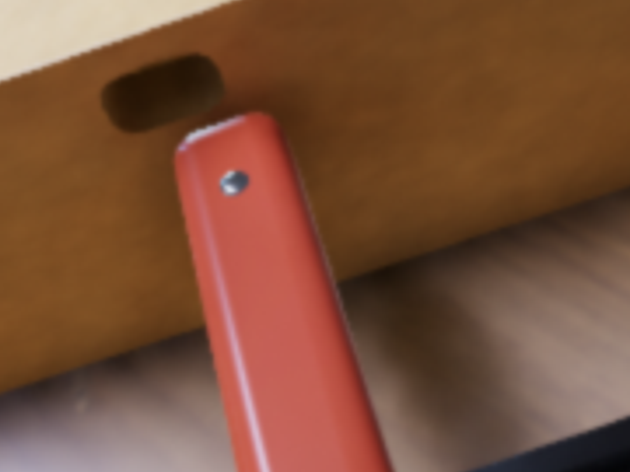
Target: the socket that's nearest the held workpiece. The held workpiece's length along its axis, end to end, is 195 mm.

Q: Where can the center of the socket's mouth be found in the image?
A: (162, 93)
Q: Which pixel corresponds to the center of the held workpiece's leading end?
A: (227, 135)
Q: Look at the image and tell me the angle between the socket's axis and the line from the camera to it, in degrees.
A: 42.0°
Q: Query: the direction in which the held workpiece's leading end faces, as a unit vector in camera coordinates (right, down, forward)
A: [-0.22, -0.68, 0.70]
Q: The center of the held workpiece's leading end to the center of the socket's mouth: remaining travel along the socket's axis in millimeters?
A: 2.6 mm
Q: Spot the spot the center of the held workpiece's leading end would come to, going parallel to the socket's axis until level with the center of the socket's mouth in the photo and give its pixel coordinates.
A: (224, 123)
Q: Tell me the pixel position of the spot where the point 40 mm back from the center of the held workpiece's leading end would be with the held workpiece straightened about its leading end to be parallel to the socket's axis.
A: (276, 362)
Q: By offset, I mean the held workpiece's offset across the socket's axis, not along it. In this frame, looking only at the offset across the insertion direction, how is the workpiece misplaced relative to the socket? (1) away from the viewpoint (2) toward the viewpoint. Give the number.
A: 1
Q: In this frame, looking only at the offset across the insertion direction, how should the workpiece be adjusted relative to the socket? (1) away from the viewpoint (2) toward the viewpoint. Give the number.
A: 2
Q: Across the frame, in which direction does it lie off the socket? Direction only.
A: right
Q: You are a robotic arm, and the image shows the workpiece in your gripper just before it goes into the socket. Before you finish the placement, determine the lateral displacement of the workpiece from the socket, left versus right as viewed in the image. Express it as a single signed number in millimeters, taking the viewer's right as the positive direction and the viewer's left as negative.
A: +8.2 mm
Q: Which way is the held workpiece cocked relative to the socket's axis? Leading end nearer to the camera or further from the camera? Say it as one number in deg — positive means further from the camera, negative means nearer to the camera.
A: -2.1
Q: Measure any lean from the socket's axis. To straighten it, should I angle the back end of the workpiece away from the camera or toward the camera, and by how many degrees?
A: Toward the camera, 2.1 degrees
